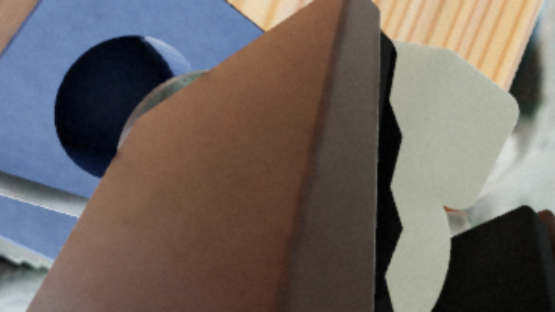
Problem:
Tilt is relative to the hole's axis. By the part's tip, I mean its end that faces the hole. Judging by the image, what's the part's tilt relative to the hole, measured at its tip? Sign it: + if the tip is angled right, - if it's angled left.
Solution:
3°
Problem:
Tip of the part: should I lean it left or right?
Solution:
Left.
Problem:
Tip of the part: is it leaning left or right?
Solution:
Right.
